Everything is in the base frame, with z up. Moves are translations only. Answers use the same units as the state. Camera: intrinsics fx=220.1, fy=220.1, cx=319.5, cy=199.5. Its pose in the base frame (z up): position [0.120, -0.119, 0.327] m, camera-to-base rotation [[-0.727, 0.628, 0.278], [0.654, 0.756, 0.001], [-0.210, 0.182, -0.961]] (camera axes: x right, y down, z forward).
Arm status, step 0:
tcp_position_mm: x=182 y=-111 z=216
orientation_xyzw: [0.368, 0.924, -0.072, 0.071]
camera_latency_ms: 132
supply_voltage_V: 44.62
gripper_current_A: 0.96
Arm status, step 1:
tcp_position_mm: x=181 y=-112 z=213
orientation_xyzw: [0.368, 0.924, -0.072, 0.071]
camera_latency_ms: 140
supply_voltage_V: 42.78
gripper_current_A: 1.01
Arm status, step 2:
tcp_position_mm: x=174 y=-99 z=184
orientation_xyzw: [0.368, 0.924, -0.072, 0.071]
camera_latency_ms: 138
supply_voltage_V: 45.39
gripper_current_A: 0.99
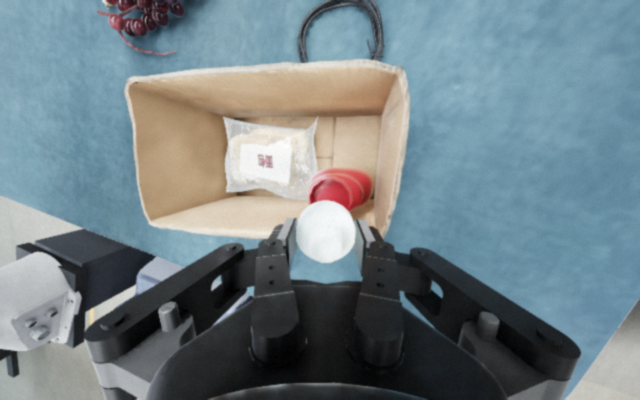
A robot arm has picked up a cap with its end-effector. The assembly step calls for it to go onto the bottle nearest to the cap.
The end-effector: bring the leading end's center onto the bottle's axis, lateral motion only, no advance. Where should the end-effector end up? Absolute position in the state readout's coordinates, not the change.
x=162 y=-112 z=184
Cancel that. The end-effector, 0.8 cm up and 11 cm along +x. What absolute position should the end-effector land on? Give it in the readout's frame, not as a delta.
x=284 y=-99 z=192
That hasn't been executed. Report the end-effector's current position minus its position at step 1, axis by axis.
x=-7 y=13 z=-29
